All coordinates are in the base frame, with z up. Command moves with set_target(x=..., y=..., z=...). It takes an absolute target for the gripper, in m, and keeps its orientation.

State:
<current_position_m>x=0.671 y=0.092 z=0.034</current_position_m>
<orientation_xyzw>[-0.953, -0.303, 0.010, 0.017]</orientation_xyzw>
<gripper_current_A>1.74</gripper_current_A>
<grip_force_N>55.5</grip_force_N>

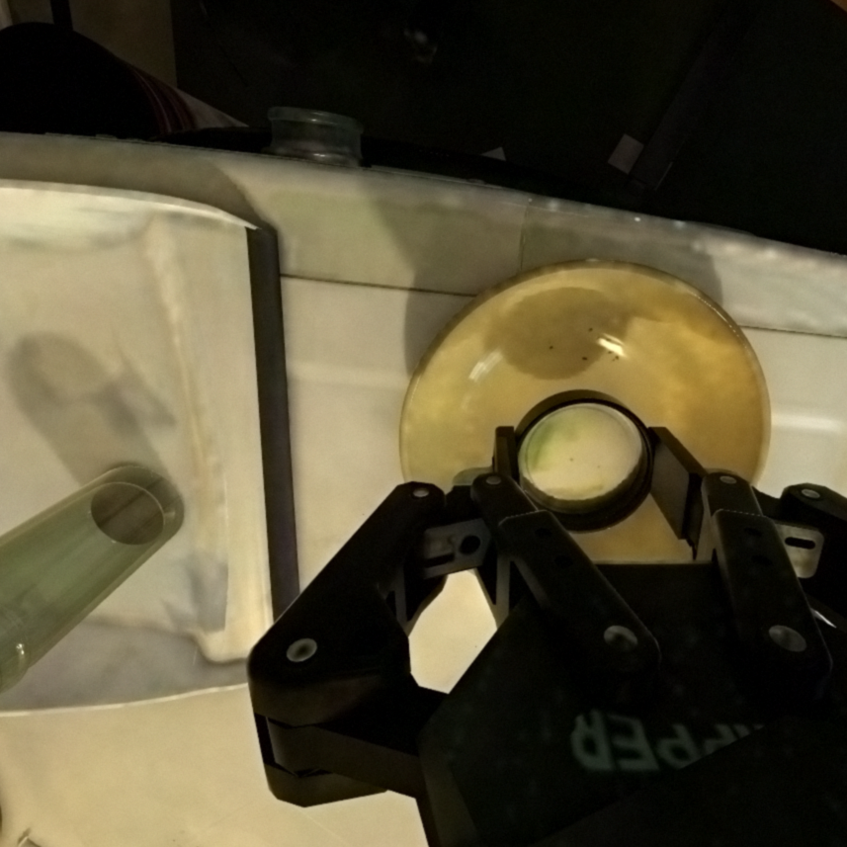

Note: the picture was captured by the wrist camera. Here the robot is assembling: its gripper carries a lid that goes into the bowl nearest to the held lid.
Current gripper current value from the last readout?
1.74 A
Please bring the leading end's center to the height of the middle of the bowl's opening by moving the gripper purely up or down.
set_target(x=0.671, y=0.092, z=0.024)
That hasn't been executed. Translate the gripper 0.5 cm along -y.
set_target(x=0.671, y=0.087, z=0.034)
